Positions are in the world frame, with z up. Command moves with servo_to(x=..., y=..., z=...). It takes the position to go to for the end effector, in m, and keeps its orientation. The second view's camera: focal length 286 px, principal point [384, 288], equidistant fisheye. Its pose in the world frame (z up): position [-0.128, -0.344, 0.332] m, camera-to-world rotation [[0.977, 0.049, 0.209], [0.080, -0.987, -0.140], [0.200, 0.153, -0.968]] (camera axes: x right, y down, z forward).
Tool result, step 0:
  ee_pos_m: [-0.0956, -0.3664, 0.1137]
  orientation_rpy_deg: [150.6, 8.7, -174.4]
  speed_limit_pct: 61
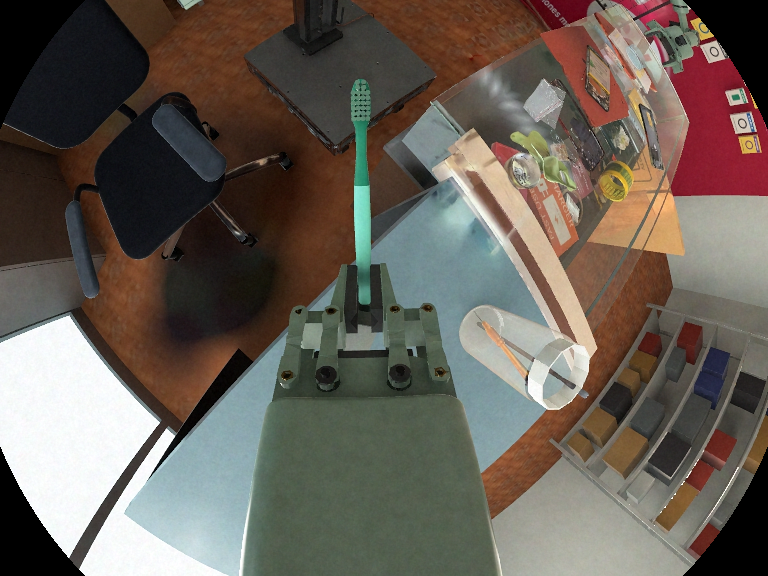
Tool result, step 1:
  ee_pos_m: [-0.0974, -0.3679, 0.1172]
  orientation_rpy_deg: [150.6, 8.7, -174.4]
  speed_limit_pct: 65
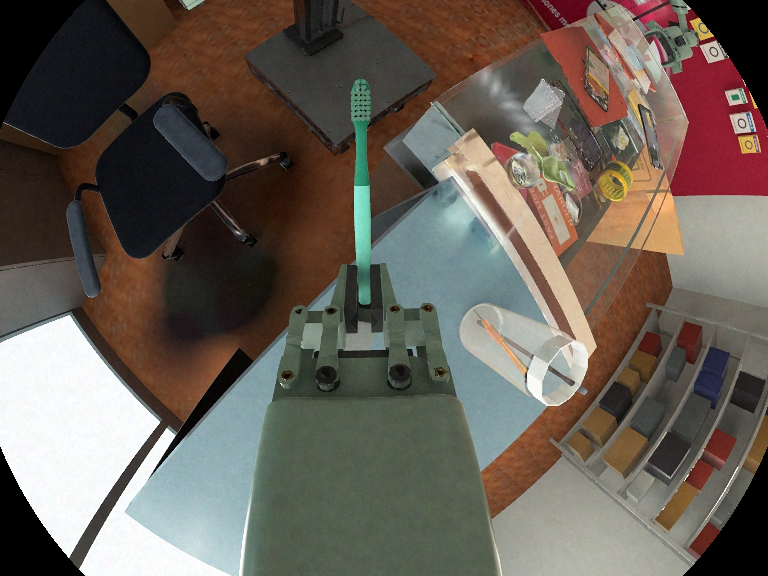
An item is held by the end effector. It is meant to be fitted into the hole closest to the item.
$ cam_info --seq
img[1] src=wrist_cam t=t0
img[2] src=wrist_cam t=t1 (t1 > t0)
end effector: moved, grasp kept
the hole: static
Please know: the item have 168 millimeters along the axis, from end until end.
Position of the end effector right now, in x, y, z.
[-0.0974, -0.3679, 0.1172]
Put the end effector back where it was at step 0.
servo_to(x=-0.0956, y=-0.3664, z=0.1137)
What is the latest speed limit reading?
65%
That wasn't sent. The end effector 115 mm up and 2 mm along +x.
servo_to(x=-0.0954, y=-0.3679, z=0.2322)
